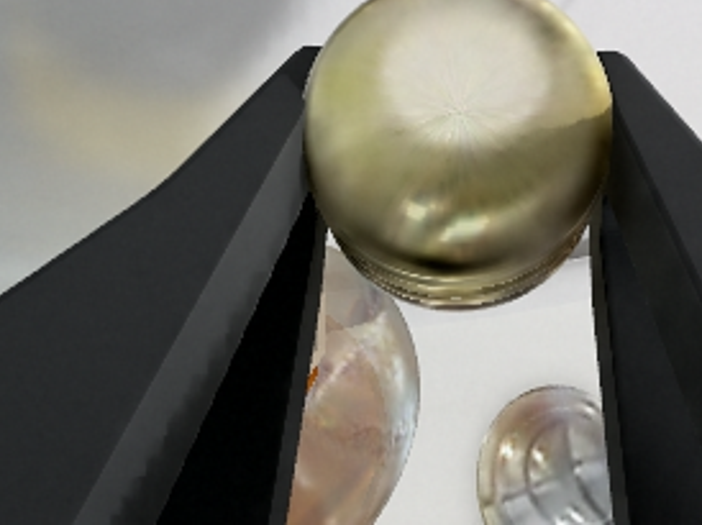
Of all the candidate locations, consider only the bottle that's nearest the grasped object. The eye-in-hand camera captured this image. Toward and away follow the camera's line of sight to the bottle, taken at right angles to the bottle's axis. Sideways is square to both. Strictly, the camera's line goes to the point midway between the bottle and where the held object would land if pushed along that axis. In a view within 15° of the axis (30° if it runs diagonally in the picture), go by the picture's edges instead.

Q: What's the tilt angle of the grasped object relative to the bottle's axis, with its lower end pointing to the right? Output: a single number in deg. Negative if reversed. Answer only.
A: 9

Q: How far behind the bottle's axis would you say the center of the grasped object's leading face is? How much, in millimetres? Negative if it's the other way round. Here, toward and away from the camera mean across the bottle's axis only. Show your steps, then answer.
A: Lower end at (459, 165), bottle at (258, 325)
Gap along the axis ≈ 83.0 mm
Pushed straight on, it lands at (307, 380)
Its miss has a component of 20.6 px toward the viewer
Scale that way ≈ 6.56 px/mm
Offset = 20.6 / 6.56 = 3.1 mm
So: -3.1

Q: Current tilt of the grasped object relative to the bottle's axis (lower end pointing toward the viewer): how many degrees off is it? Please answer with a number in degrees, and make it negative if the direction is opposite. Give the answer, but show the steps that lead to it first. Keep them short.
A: Lower end at (459, 165)
10 mm back along its center line: (461, 140)
If it were straight, that would be at (489, 122)
The difference has a component of 26.8 px toward the viewer
At about 9.14 px/mm, that's 26.8 / 9.14 = 2.9 mm
Its tail end leans asin(2.9 / 10) = 17° that way, so its lower end points away from the viewer
So: -17

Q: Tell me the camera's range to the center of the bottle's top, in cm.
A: 19.4 cm

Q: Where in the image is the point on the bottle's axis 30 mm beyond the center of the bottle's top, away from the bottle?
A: (291, 261)
